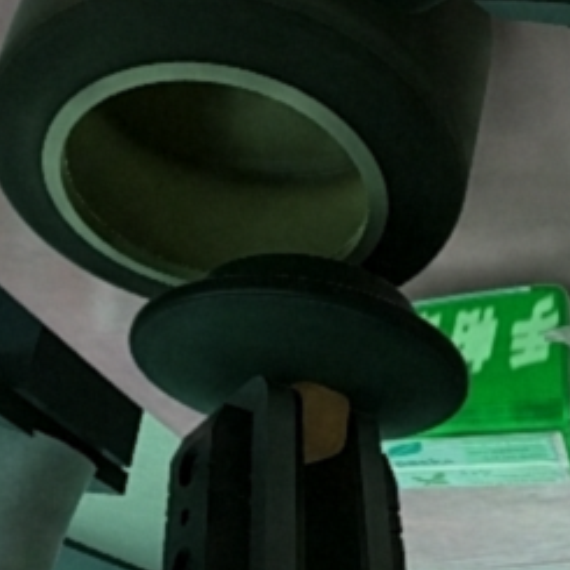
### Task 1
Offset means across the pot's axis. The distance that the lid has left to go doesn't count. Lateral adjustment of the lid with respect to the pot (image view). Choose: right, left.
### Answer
Left
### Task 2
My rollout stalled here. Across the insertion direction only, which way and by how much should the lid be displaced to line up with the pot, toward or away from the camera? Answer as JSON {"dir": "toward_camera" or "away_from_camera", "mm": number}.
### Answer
{"dir": "toward_camera", "mm": 15.9}
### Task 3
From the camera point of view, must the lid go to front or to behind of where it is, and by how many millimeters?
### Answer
To front, 15.9 mm
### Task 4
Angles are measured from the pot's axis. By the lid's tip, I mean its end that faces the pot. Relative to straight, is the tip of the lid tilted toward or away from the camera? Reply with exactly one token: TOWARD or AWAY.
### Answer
TOWARD
